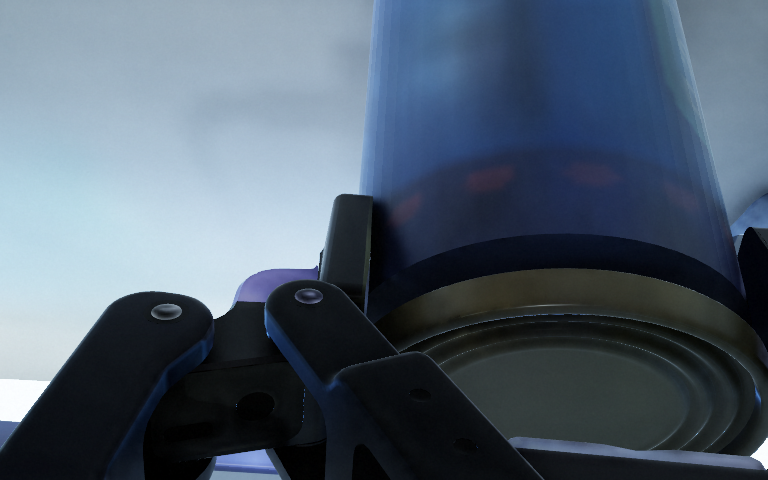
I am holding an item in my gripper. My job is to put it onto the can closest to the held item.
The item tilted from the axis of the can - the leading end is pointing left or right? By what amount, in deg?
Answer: 0°

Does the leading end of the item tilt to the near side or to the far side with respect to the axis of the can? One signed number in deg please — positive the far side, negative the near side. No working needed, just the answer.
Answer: +4

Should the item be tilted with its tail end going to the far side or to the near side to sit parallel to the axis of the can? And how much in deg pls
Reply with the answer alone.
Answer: Far side, 4°

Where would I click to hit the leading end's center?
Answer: (548, 395)

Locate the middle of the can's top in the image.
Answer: (543, 351)

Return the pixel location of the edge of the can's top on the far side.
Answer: (548, 431)

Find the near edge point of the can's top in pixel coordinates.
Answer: (534, 237)

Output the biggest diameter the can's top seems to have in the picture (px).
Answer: 402 px

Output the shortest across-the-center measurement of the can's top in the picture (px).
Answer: 194 px

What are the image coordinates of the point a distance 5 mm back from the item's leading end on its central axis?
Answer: (550, 420)

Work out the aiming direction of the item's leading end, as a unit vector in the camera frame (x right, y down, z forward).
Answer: [0.06, -0.77, 0.64]

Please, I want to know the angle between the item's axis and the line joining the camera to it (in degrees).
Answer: 60°

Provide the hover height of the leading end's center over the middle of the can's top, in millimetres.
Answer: 8.6 mm

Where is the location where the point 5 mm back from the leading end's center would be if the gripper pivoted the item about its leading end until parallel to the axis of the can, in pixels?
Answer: (550, 421)

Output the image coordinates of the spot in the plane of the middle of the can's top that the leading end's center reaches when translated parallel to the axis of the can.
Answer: (545, 352)

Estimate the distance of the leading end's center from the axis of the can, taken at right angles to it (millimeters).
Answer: 0.5 mm
